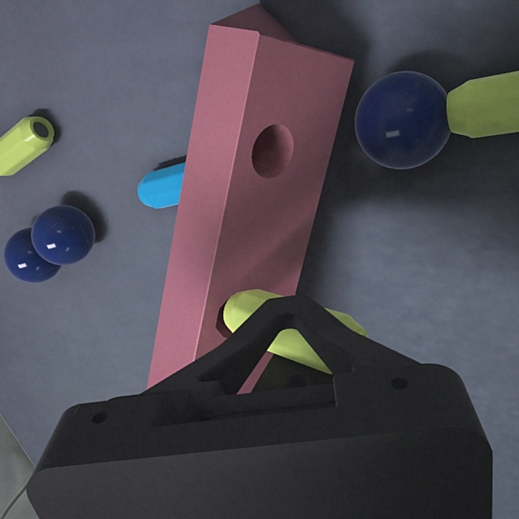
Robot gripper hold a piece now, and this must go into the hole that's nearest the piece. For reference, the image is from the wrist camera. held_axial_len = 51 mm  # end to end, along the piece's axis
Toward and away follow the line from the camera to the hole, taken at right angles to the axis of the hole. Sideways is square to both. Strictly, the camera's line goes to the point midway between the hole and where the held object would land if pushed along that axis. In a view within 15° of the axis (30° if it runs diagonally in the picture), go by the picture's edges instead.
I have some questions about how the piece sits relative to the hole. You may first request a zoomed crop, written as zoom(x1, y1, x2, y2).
zoom(140, 230, 260, 350)
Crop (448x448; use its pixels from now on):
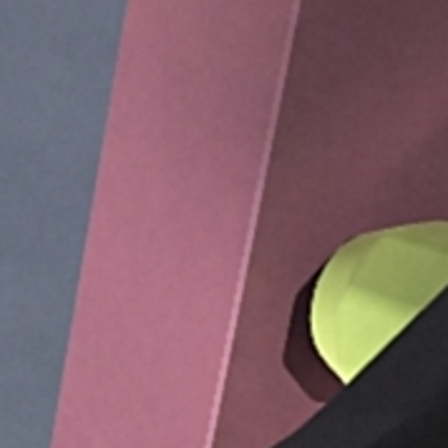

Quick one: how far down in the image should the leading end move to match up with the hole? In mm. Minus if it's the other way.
1.1

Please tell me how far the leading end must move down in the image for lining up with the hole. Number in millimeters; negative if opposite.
1.1

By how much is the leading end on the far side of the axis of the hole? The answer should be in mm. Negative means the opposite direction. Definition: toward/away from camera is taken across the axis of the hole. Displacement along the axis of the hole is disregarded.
-7.8

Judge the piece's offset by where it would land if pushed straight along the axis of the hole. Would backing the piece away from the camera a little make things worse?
No
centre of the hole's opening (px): [362, 316]
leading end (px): [359, 300]
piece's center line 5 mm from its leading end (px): [396, 312]
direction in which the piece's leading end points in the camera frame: [-0.75, -0.18, 0.64]
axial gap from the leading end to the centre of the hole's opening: 5.4 mm
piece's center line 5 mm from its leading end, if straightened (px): [390, 323]
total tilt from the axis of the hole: 14°
